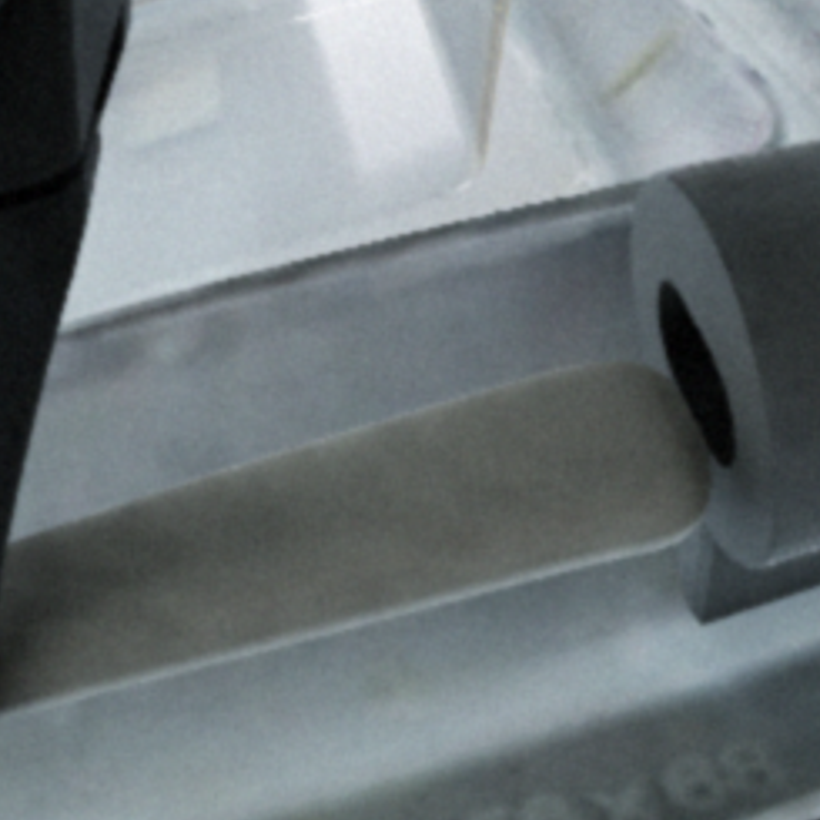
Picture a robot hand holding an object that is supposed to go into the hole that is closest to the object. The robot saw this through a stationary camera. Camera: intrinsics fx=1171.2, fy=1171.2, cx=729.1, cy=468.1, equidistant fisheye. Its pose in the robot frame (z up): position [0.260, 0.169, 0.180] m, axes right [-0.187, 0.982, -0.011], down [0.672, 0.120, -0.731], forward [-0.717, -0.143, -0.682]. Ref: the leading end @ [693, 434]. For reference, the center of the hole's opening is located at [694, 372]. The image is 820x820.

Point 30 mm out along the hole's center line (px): [454, 435]
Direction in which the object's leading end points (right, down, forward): [0.92, -0.28, 0.26]
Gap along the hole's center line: 0.20 cm
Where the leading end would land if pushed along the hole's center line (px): [709, 430]
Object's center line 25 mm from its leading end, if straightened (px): [495, 489]
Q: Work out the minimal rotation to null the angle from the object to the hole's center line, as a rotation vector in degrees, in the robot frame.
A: [-1, 0, 0]
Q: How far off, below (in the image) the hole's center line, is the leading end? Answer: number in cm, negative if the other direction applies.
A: 0.73
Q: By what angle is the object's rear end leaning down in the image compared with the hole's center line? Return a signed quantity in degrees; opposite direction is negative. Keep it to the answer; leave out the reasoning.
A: 1
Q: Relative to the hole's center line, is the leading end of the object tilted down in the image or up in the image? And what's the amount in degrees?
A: 1° up
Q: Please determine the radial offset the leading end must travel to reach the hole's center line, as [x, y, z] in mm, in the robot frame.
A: [-3.9, -2.5, 5.6]
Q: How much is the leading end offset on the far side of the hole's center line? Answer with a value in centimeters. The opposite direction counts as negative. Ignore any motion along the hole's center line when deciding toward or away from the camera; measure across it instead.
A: 0.02
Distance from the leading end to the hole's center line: 0.73 cm
